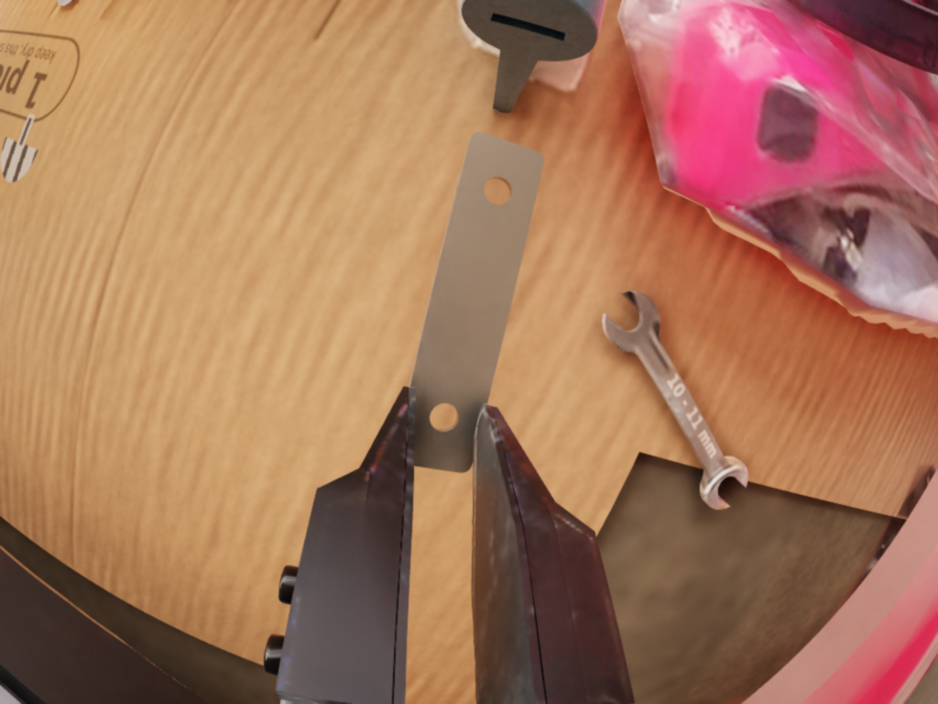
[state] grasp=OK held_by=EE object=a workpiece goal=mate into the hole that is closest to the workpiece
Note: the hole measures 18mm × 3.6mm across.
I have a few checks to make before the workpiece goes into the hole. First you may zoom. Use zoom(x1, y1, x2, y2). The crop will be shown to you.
zoom(290, 0, 860, 570)
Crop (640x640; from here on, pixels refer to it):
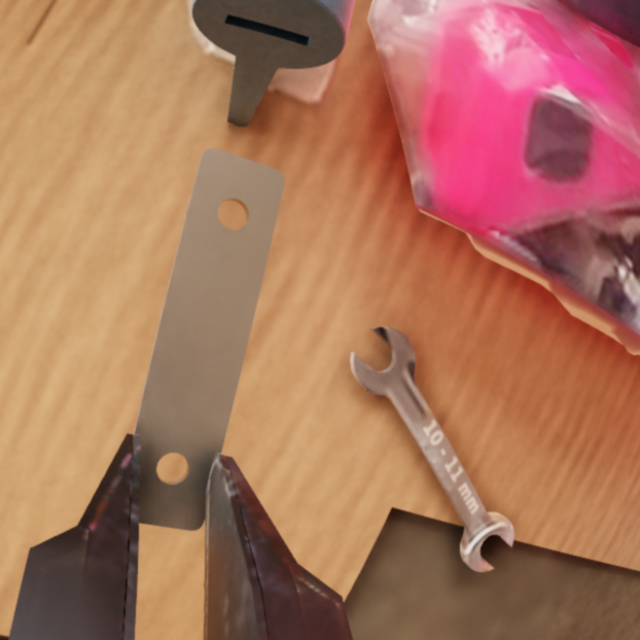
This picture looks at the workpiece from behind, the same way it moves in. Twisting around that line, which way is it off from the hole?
Clockwise.
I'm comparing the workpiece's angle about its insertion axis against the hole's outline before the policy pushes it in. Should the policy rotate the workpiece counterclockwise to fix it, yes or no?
Yes.
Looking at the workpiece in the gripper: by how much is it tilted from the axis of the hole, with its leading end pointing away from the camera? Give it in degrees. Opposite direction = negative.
4
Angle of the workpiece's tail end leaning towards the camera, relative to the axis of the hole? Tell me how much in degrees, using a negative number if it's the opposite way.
4
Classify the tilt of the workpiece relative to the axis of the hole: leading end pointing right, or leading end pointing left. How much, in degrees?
Left, 1 deg
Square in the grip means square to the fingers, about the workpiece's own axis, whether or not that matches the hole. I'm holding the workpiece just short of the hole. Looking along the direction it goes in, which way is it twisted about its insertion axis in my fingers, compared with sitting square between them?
Clockwise
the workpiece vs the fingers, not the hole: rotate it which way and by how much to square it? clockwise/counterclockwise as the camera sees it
counterclockwise, 4°
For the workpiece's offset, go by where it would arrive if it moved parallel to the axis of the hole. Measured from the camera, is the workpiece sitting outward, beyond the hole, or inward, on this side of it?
Inward
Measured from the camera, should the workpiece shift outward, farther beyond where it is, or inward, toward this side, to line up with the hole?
Outward
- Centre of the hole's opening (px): (267, 29)
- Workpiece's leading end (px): (245, 160)
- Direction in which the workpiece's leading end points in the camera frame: [0.23, -0.97, -0.07]
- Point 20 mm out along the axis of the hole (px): (245, 107)
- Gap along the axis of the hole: 32.9 mm
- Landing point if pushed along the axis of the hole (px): (283, 20)
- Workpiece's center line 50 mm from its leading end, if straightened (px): (176, 425)
